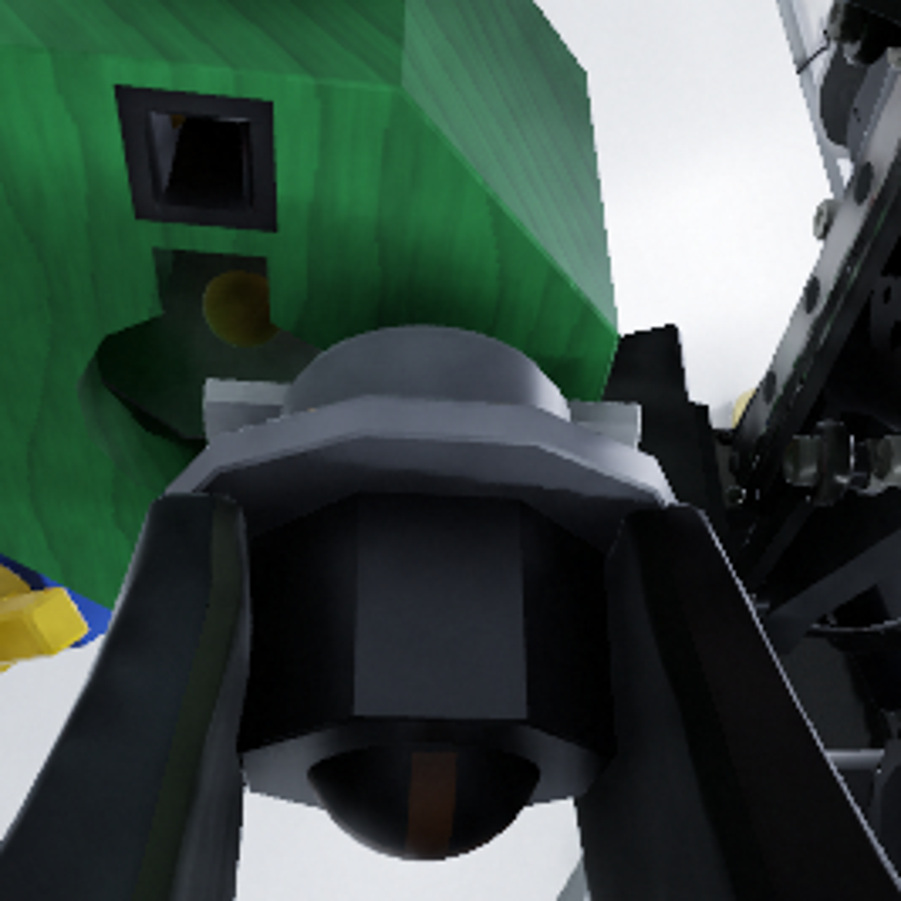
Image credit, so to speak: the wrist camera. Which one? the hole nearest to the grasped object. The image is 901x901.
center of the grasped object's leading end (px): [424, 404]
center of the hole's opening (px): [228, 422]
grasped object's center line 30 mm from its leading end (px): [424, 750]
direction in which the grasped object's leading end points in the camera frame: [-0.02, -0.92, 0.39]
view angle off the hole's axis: 47 degrees
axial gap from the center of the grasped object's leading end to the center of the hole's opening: 3.7 mm
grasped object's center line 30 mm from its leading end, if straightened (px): [419, 720]
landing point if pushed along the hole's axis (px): [425, 372]

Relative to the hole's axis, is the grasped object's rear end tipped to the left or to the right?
right

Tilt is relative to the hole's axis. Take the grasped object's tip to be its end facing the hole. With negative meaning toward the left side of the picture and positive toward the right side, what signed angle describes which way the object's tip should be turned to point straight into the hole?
+2°

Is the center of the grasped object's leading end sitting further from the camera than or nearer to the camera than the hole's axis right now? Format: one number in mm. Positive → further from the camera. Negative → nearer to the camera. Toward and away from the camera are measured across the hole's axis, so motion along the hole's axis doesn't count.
-8.8

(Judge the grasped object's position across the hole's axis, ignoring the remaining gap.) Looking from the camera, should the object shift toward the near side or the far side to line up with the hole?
Far side

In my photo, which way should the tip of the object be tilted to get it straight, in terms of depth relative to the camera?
Away from the camera
